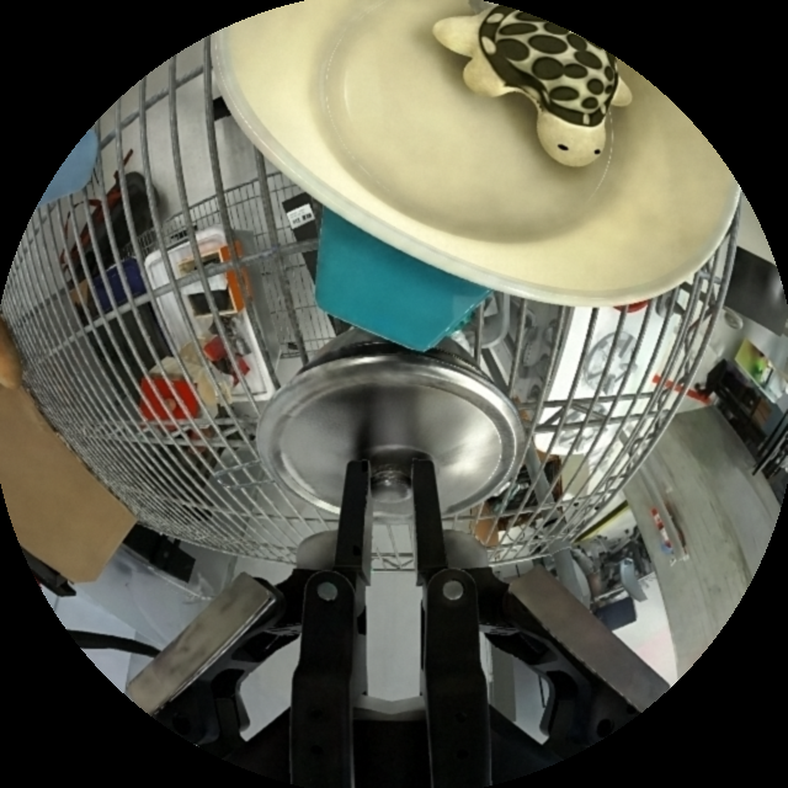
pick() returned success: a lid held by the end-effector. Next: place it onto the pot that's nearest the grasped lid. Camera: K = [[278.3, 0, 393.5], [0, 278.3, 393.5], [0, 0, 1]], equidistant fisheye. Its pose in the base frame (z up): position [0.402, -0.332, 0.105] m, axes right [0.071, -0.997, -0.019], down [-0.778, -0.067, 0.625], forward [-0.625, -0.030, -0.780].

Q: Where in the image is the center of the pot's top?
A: (392,448)
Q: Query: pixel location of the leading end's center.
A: (390,468)
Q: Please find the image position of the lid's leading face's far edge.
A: (389,521)
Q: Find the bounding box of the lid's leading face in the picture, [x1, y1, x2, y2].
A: [257, 352, 524, 521]
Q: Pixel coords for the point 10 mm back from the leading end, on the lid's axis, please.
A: (390,492)
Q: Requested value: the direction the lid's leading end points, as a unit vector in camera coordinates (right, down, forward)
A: [0.00, -0.65, 0.76]
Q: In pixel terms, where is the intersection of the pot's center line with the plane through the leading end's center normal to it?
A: (391,477)
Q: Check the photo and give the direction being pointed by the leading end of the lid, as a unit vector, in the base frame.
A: [0.03, 0.02, -1.00]
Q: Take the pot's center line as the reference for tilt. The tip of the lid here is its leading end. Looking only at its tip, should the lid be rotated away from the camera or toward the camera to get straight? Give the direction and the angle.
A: Away from the camera, 2°
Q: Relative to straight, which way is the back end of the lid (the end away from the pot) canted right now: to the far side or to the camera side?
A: Far side
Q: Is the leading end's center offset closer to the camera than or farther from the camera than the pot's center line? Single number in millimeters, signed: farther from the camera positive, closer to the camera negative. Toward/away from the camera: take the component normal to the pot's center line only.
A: -5.7
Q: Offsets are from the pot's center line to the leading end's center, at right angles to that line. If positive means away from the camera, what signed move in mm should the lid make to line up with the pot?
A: +5.7 mm
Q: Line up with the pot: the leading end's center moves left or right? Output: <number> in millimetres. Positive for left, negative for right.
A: -0.5
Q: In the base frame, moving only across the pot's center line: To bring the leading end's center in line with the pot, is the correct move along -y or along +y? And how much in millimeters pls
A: 0.7 mm -y
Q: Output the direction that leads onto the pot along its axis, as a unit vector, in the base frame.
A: [0.00, 0.00, -1.00]
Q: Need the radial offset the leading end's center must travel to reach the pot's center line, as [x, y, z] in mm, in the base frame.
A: [-5.7, -0.7, 0.0]
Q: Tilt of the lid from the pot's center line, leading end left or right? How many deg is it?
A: 1° left
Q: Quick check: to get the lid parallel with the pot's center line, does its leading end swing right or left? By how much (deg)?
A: 1° right
